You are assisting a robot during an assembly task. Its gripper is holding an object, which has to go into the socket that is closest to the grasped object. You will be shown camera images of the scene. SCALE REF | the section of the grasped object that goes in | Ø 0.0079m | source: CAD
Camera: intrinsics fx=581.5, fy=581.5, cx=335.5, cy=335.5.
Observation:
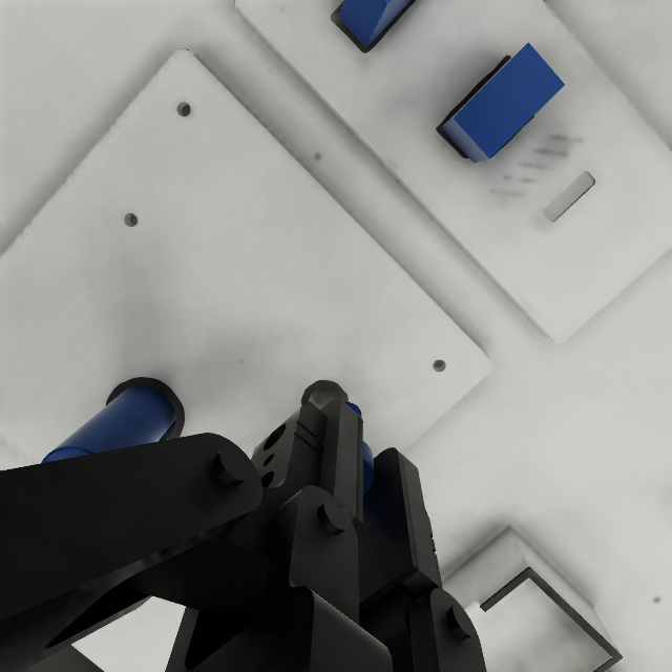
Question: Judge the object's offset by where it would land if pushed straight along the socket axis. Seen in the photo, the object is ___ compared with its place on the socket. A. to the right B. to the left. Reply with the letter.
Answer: A
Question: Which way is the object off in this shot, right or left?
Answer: It's off to the right.
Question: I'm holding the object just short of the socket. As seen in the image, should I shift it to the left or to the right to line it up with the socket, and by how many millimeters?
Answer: To the left, 5.8 mm
